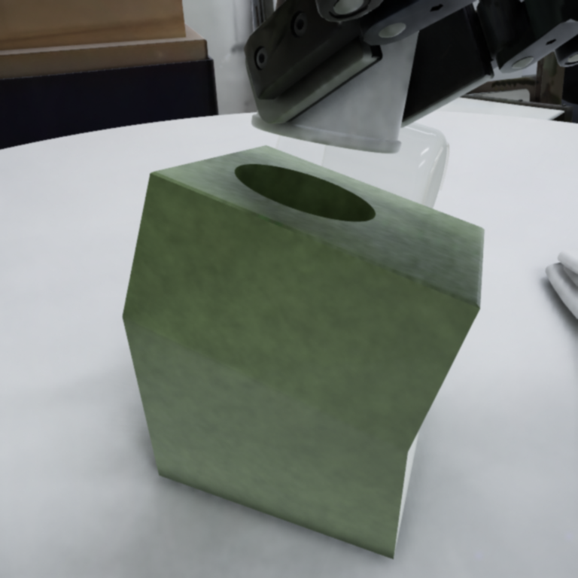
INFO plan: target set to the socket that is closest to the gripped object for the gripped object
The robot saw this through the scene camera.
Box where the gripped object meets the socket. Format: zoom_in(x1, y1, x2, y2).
zoom_in(170, 40, 470, 340)
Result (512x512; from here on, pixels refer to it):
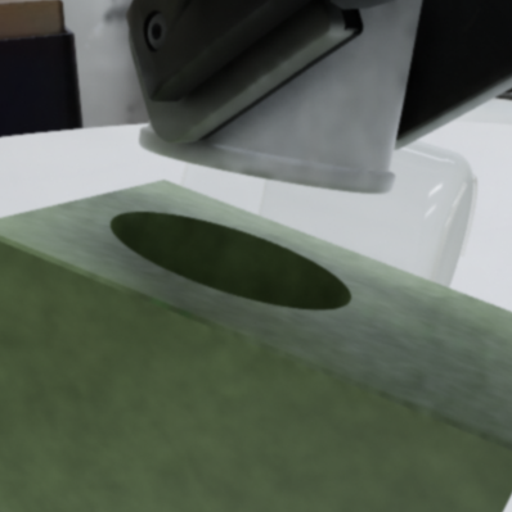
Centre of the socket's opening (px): (232, 257)
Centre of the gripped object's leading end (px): (263, 171)
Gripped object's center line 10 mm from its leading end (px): (276, 111)
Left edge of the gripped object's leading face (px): (138, 145)
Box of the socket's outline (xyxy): [111, 211, 350, 310]
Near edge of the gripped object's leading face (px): (259, 182)
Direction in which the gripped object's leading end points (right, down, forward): [-0.19, 0.92, 0.33]
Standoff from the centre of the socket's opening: 15.9 mm
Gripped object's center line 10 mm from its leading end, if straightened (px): (282, 113)
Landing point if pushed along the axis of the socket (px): (235, 258)
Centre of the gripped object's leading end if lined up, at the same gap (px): (260, 170)
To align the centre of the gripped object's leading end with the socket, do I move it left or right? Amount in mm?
0.6 mm left
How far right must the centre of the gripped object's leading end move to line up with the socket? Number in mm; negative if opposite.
-0.6
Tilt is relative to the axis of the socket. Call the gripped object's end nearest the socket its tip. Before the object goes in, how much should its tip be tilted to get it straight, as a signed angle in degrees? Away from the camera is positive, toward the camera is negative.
+5°
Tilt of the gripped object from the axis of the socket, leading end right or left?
Right
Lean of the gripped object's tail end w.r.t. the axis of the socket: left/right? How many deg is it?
6° left
